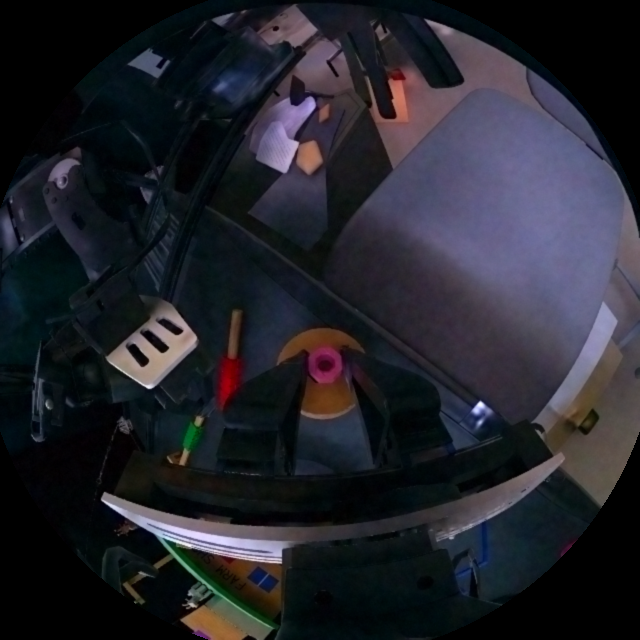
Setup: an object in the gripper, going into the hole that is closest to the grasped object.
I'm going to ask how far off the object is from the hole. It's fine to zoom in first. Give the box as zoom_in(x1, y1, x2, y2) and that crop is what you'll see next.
zoom_in(280, 320, 380, 420)
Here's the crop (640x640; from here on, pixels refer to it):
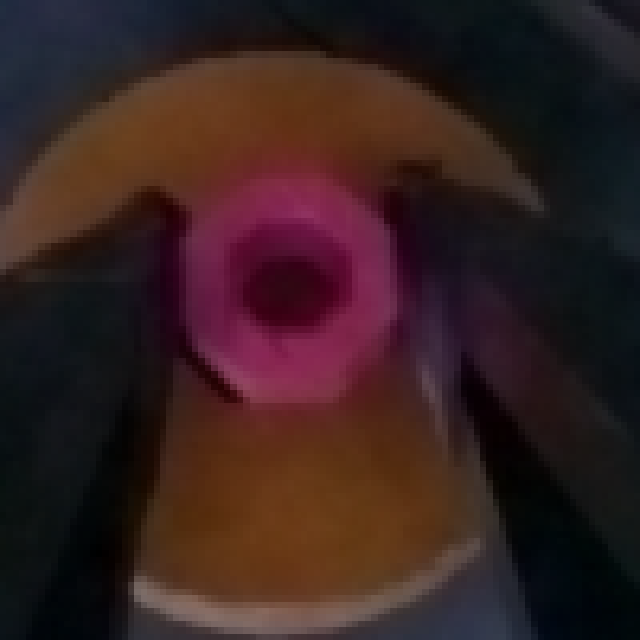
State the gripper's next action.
Tilt the object's back end 7° away from the camera, pivoting on its leading end. Move the object 1.8 mm left and 1.0 mm away from the camera. Then push it straight in.
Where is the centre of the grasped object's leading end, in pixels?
[289, 307]
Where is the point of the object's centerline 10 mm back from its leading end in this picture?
[289, 282]
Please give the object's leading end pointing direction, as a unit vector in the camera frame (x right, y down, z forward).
[0.02, 0.43, 0.90]
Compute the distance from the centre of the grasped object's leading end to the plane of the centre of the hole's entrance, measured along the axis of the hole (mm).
3.2
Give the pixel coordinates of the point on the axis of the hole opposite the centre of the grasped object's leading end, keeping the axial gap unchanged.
[271, 298]
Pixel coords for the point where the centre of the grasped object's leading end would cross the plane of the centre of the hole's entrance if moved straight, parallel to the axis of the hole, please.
[289, 318]
